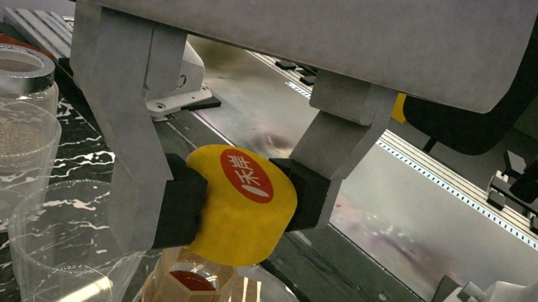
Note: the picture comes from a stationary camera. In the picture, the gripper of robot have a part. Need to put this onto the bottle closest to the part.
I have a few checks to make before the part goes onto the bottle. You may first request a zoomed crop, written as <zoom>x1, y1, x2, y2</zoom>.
<zoom>120, 122, 300, 302</zoom>
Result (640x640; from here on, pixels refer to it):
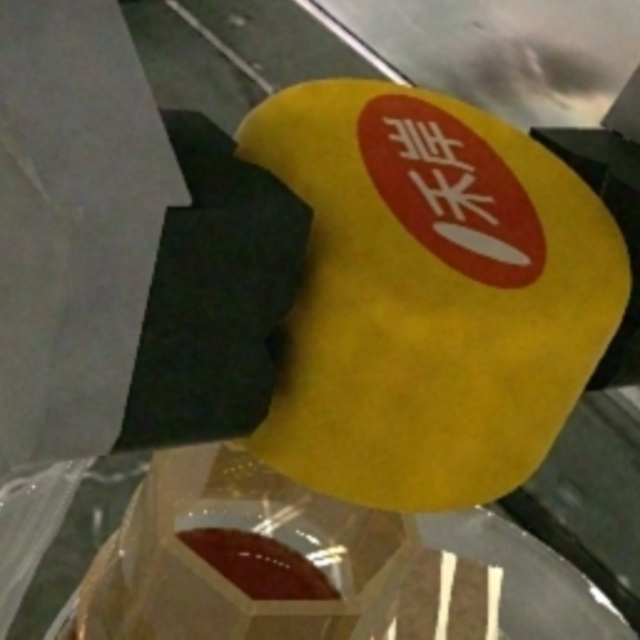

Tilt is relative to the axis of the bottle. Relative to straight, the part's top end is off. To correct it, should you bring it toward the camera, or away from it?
toward

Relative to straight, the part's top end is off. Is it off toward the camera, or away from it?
away

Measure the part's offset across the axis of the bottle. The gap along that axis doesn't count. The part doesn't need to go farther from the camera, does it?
Yes, it does.

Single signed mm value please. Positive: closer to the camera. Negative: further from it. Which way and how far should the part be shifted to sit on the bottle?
-6

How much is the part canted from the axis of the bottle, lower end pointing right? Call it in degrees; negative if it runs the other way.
-1.2
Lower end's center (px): (368, 357)
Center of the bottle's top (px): (289, 497)
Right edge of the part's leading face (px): (551, 436)
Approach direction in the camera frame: [-0.37, 0.80, 0.48]

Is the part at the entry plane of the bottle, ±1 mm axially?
No
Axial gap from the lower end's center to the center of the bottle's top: 25 mm
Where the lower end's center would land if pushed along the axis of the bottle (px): (282, 555)
